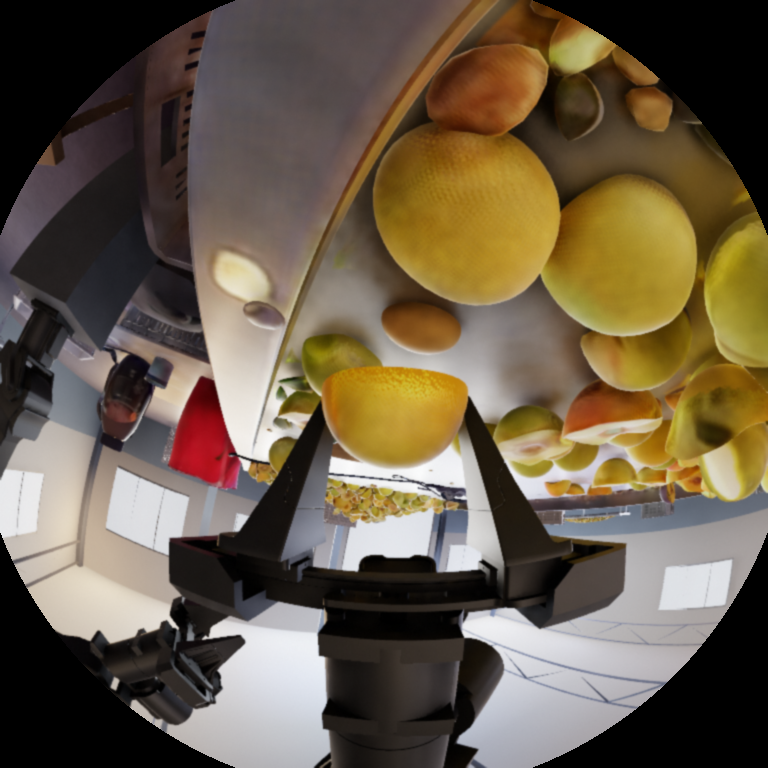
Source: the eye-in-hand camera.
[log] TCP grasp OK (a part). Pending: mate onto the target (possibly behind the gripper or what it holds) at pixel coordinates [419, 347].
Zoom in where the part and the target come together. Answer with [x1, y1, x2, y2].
[310, 310, 520, 520]
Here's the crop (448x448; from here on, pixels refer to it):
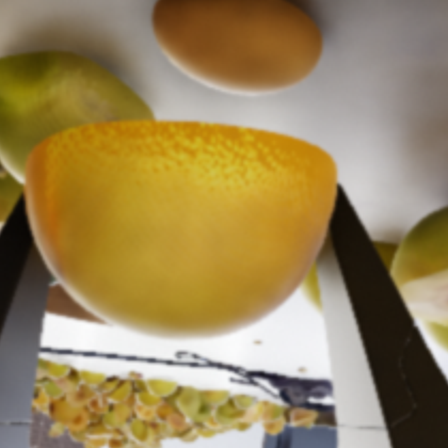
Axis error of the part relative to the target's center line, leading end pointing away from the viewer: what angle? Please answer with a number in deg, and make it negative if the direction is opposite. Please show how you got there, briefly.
If it were straight, the part would be seen about 67° from end-on
It's seen about 68° from end-on
Its back end leans 68 - 67 = 1° away from the viewer, so its leading end points toward the viewer
Final answer: -1
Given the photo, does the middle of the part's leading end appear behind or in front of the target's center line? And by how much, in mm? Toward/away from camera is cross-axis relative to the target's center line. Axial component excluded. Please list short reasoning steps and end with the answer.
Leading end at [183, 181], target at [232, 79]
Gap along the axis ≈ 20.5 mm
Pushed straight on, it lands at [196, 98]
Its miss has a component of 23.9 px away from the viewer
Scale that way ≈ 2.43 px/mm
Offset = 23.9 / 2.43 = 9.8 mm
Final answer: Behind, 9.8 mm
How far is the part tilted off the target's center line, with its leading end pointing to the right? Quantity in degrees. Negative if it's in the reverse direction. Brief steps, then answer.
Leading end at [183, 181]
30 mm back along its center line: [178, 324]
If it were straight, that would be at [159, 321]
The difference has a component of 19.0 px to the right
At about 5.16 px/mm, that's 19.0 / 5.16 = 3.7 mm
Its back end leans asin(3.7 / 30) = 7° that way, so its leading end points to the left
Final answer: -7
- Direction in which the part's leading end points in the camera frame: [0.04, -0.91, 0.41]
